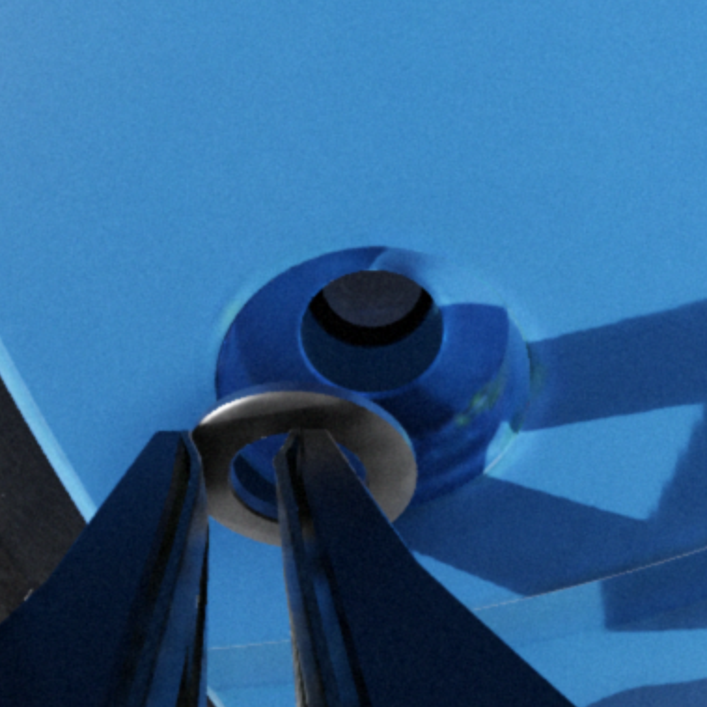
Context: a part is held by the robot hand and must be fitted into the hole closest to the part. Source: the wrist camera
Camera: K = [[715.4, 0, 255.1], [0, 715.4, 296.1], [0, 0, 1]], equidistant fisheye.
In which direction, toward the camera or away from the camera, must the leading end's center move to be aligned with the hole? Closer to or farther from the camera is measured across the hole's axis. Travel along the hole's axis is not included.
toward
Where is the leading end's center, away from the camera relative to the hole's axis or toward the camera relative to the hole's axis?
away
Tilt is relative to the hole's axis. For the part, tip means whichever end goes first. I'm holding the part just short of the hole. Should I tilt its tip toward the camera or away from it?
Away from the camera.
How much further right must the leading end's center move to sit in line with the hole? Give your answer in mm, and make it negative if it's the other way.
9
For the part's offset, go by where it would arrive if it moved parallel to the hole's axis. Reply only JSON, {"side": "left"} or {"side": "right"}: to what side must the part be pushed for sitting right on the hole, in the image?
{"side": "right"}
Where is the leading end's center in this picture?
(299, 467)
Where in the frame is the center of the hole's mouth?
(374, 395)
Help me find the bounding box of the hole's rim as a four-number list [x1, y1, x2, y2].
[217, 248, 528, 512]
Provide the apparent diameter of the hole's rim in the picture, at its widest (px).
313
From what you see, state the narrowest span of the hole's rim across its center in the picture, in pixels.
261
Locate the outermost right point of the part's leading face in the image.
(415, 471)
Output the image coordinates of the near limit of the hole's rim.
(383, 247)
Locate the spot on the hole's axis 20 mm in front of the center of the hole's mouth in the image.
(377, 503)
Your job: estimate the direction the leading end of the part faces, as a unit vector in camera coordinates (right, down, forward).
[0.12, -0.55, 0.82]
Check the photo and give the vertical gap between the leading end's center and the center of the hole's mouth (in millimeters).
4
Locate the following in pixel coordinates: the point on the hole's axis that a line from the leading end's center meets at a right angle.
(375, 412)
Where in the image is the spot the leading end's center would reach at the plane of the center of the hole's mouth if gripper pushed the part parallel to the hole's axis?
(301, 450)
